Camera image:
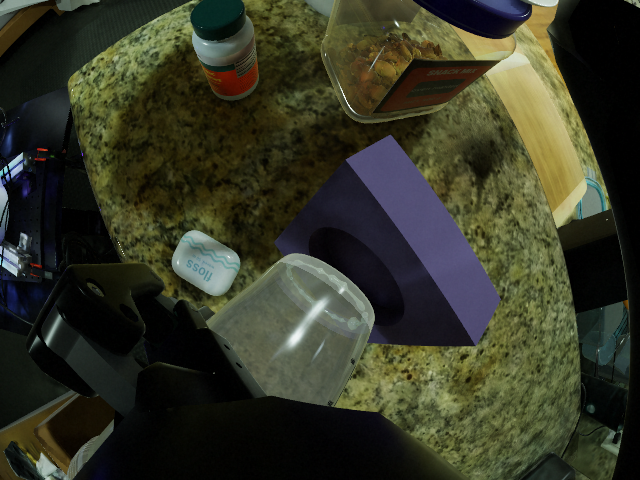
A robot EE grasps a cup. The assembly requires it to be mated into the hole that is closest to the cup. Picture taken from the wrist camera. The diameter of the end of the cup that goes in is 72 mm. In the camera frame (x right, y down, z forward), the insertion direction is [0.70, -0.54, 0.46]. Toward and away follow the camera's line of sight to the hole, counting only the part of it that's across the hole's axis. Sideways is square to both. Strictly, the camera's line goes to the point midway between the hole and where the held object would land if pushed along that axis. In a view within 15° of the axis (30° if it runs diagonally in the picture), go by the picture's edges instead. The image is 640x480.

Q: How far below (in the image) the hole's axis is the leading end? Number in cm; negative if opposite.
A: -0.5
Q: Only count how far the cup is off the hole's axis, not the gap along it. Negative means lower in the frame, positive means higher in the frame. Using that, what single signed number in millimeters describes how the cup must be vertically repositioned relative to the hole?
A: -5 mm
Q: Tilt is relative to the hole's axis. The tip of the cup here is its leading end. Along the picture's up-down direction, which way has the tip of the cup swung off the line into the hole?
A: Upward
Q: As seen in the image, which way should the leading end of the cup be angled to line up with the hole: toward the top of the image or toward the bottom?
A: bottom
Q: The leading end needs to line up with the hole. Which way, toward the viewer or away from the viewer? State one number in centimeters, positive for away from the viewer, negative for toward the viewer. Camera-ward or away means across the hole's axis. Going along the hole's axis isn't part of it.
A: -1.2
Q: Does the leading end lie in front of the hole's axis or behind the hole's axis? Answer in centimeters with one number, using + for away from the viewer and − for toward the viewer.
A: 1.2
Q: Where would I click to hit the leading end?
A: (329, 289)
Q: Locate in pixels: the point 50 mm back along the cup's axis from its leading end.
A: (278, 354)
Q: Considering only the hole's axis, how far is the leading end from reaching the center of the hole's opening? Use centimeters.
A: 1.0 cm
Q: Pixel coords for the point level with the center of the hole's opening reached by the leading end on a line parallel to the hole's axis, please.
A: (340, 280)
